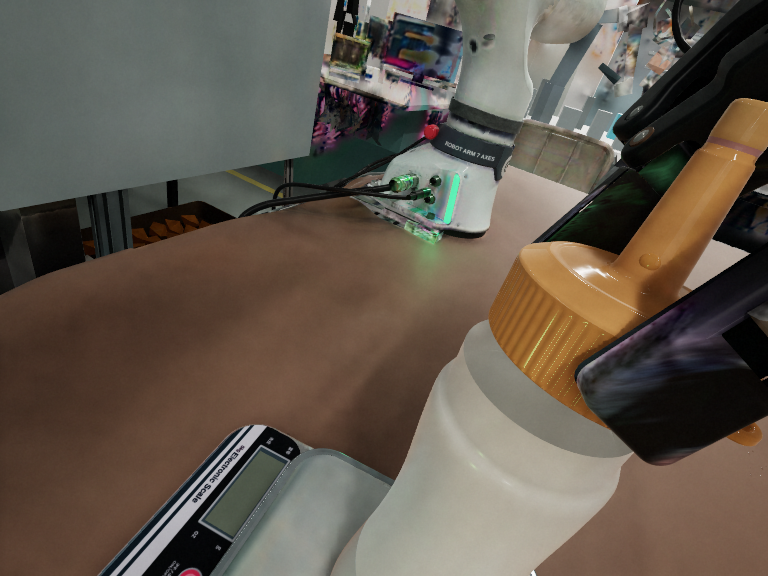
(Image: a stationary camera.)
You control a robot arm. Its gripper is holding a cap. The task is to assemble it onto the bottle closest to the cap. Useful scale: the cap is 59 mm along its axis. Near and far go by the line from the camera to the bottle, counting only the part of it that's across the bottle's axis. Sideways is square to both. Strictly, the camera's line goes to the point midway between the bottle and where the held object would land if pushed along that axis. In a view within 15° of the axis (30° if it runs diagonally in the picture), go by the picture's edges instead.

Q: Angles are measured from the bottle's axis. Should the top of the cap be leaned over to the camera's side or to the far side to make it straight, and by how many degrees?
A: To the camera's side, 5 degrees.
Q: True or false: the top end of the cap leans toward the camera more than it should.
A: False
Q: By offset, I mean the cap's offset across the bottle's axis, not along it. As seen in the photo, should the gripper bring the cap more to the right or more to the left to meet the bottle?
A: It should bring it more to the left.
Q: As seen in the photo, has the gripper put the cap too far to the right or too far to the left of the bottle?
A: It has put it too far to the right.
